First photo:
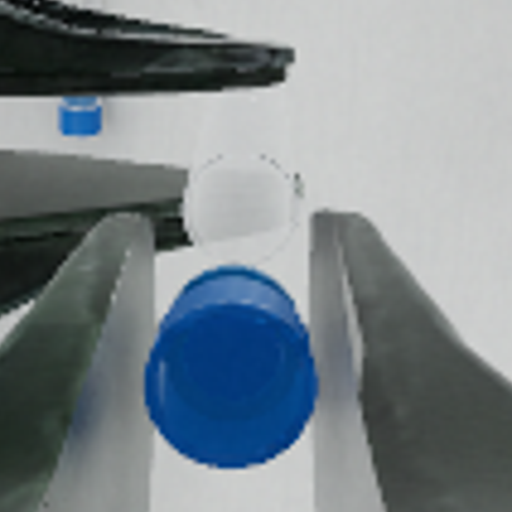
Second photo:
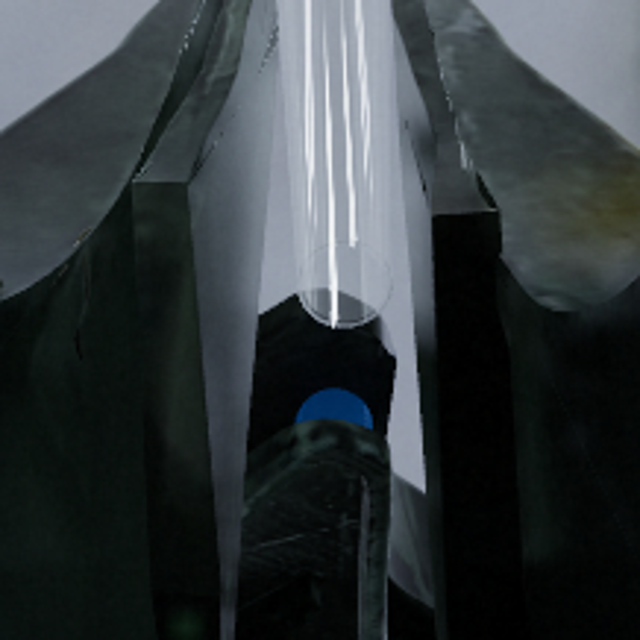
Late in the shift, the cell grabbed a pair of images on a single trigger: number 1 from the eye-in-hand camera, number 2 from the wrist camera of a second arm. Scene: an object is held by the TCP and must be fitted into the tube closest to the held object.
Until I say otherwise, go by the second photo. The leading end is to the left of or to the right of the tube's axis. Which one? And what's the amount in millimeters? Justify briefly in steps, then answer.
Leading end at [333, 420], tube at [344, 283]
Gap along the axis ≈ 33.3 mm
Pushed straight in, it lands at [325, 285]
Its miss has a component of 19.1 px left
Scale that way ≈ 7.92 px/mm
Offset = 19.1 / 7.92 = 2.4 mm
=> 2.4 mm left
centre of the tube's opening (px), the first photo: [240, 210]
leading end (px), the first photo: [234, 323]
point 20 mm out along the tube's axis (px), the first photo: [238, 257]
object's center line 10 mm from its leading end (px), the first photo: [232, 359]
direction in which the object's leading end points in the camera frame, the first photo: [0.01, -0.17, 0.98]
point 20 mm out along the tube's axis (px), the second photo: [348, 368]
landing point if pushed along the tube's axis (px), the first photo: [239, 233]
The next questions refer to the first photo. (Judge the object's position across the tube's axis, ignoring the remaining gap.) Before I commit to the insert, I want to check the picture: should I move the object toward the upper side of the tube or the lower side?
Move it toward the upper side in the picture.
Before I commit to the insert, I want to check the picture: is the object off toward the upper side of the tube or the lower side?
It's off toward the lower side in the picture.
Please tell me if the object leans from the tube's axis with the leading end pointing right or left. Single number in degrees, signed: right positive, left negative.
0
